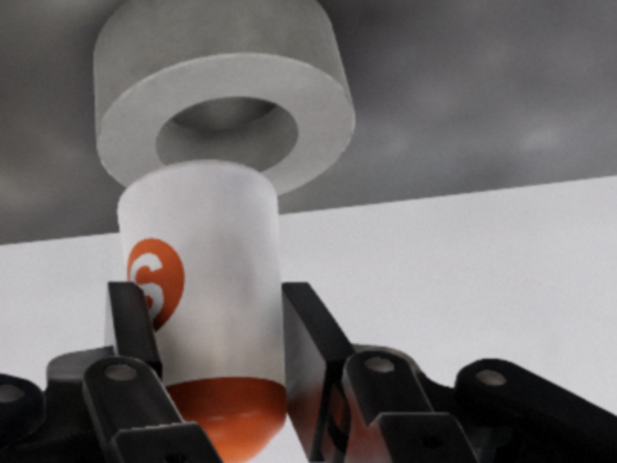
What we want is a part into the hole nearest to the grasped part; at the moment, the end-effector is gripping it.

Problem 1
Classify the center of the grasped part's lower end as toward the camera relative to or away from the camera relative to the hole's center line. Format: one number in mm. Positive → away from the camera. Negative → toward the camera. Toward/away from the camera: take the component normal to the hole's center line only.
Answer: -13.1
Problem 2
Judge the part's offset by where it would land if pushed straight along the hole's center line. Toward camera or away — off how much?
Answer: 13.1 mm toward the camera.
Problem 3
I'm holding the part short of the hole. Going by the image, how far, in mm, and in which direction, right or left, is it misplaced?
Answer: 8.9 mm, left
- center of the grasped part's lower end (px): (196, 199)
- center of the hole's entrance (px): (227, 141)
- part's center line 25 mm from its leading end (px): (206, 303)
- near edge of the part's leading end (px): (189, 157)
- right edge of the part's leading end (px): (275, 190)
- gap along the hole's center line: 23.6 mm
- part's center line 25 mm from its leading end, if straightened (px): (206, 302)
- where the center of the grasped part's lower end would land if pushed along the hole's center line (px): (187, 115)
